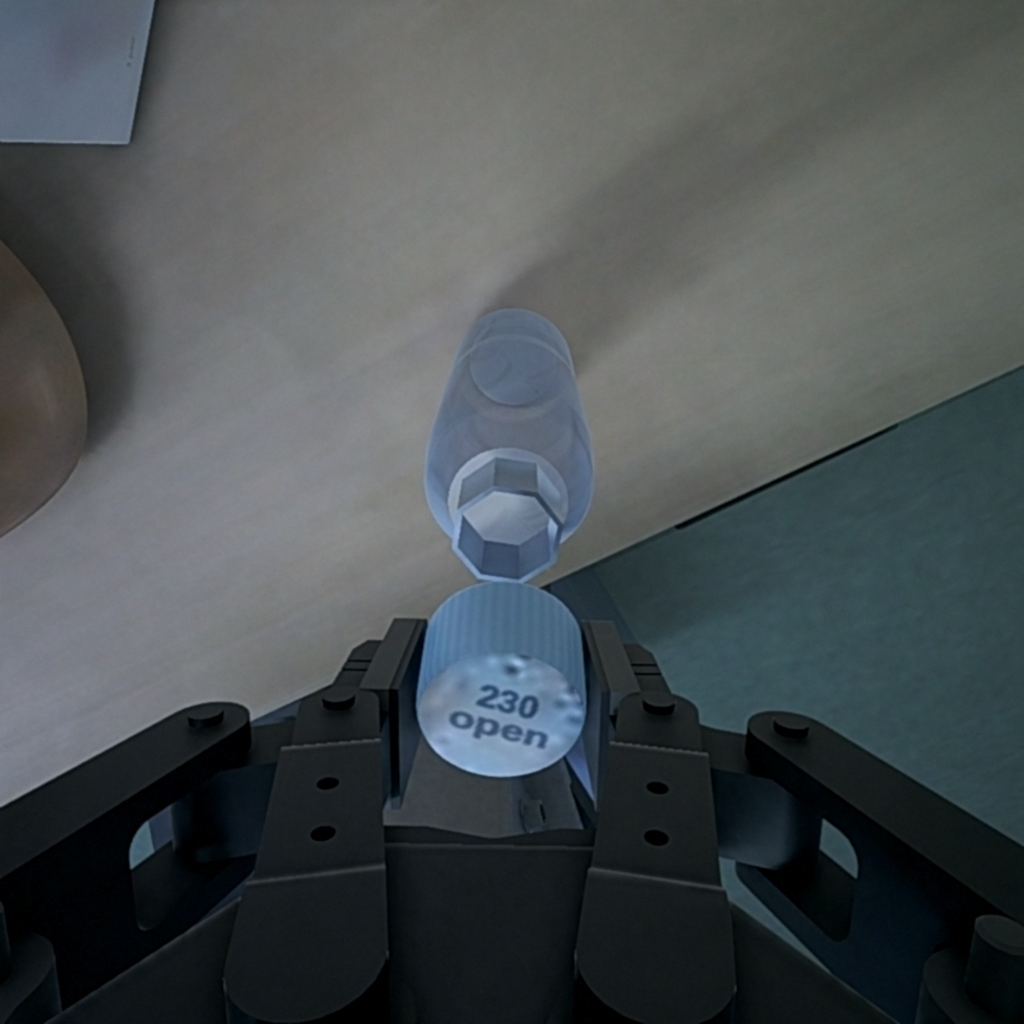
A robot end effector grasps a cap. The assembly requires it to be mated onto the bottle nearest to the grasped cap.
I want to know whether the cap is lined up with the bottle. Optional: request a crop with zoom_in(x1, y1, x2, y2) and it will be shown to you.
zoom_in(280, 420, 630, 770)
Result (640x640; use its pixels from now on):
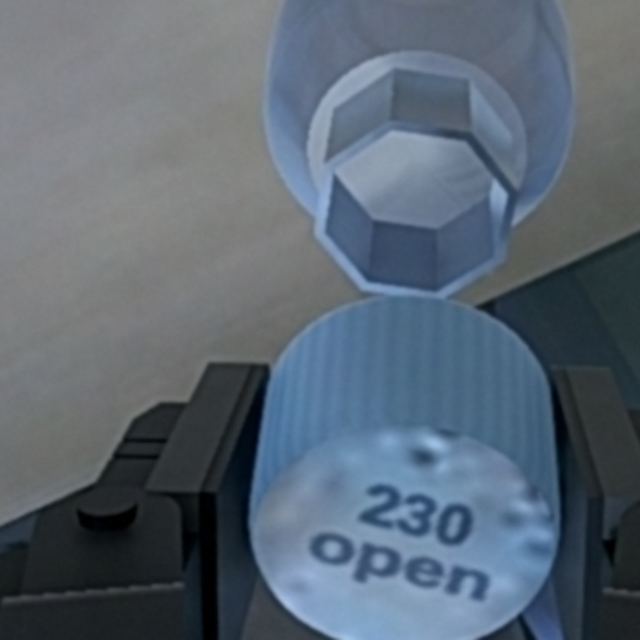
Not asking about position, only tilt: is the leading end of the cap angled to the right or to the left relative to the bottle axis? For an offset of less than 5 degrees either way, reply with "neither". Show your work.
Leading end at x=408, y=410
20 mm back along its center line: x=404, y=529
If it were straight, that would be at x=404, y=526
The difference has a component of 0.4 px to the left
At about 9.52 px/mm, that's 0.4 / 9.52 = 0.0 mm
Its rear end leans asin(0.0 / 20) = 0° that way
Final answer: neither
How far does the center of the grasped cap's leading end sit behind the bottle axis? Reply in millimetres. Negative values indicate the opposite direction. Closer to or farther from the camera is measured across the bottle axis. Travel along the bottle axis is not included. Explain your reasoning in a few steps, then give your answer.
Leading end at x=408, y=410, bottle at x=415, y=214
Gap along the axis ≈ 31.3 mm
Pushed straight on, it lands at x=413, y=274
Its miss has a component of 60.6 px away from the viewer
Scale that way ≈ 6.32 px/mm
Offset = 60.6 / 6.32 = 9.6 mm
Final answer: +9.6
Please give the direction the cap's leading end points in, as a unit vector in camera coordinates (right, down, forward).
[0.01, -0.46, 0.89]
